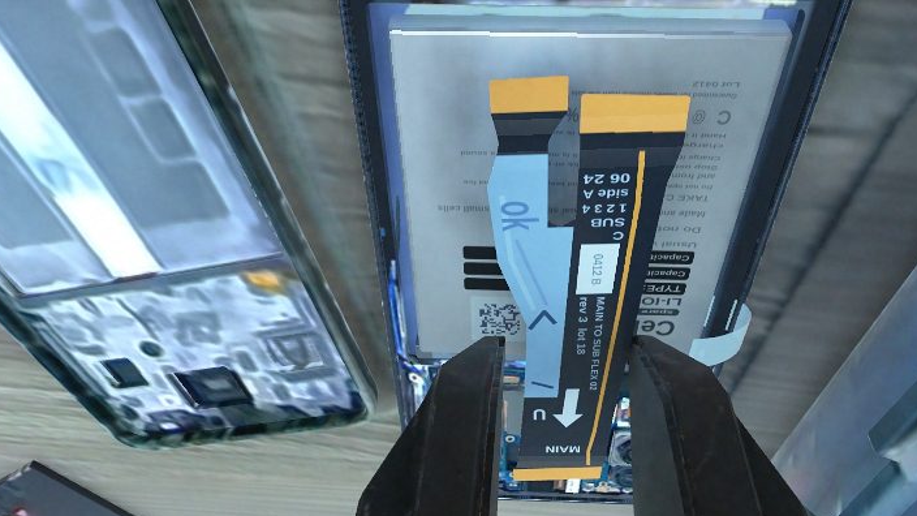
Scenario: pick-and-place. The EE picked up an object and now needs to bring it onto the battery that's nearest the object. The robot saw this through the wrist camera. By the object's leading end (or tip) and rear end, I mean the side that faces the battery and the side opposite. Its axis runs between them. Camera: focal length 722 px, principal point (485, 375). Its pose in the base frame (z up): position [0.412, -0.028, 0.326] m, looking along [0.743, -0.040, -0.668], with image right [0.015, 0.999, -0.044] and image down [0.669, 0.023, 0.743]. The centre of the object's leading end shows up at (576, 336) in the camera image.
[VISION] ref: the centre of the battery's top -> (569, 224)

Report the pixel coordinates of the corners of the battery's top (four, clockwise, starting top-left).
(382, 26), (796, 28), (697, 359), (420, 353)
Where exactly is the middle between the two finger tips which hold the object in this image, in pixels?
(566, 347)
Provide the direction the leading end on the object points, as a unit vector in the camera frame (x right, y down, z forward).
[0.04, -0.78, 0.62]
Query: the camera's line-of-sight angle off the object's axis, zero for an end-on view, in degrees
49°
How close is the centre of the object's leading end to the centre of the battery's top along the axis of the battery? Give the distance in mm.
22.1 mm
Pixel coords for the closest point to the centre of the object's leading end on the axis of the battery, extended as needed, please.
(574, 307)
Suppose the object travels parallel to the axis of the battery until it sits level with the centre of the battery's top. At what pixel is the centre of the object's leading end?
(571, 253)
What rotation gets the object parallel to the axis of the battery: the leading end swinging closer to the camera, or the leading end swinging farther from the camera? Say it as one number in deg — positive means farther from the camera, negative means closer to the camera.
3
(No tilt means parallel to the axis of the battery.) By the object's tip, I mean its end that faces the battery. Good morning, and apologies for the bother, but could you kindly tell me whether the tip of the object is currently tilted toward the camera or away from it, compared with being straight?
Toward
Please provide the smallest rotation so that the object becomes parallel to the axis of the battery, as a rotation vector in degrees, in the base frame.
[0, -3, 0]
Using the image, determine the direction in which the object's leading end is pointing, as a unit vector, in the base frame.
[-0.06, -0.01, -1.00]
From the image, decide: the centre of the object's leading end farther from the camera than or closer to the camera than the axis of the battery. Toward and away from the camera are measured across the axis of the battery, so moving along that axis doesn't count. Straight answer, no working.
farther
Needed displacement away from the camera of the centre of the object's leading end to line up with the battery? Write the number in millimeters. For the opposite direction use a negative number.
-6.6
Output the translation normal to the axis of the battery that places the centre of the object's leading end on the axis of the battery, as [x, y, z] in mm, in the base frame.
[-6.6, -0.8, 0.0]
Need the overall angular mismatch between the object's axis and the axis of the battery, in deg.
3°
